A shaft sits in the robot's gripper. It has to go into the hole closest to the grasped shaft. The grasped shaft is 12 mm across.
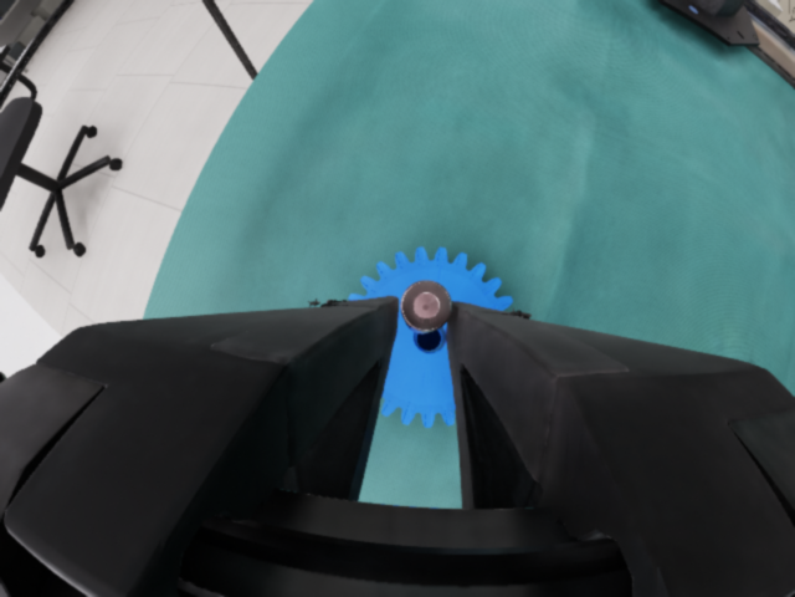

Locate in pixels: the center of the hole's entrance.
x=430, y=336

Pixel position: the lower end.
x=421, y=317

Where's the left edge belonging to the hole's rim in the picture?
x=414, y=336

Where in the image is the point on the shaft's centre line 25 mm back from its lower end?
x=423, y=312

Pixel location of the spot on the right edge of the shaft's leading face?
x=437, y=317

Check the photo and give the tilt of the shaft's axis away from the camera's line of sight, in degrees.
3 degrees

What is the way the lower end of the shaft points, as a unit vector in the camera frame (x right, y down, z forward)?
[0.04, 0.10, 0.99]

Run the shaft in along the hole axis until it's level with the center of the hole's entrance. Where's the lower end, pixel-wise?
x=421, y=322

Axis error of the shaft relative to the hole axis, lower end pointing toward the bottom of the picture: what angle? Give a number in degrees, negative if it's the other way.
-1

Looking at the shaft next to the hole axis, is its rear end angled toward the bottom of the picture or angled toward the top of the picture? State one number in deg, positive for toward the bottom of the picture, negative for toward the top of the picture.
1

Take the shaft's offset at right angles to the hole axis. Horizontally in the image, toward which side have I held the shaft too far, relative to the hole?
The left.

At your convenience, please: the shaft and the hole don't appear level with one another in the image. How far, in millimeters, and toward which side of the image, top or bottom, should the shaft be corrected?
Toward the bottom, 6.4 mm

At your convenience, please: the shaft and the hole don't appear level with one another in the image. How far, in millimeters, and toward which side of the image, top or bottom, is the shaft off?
Toward the top, 6.4 mm
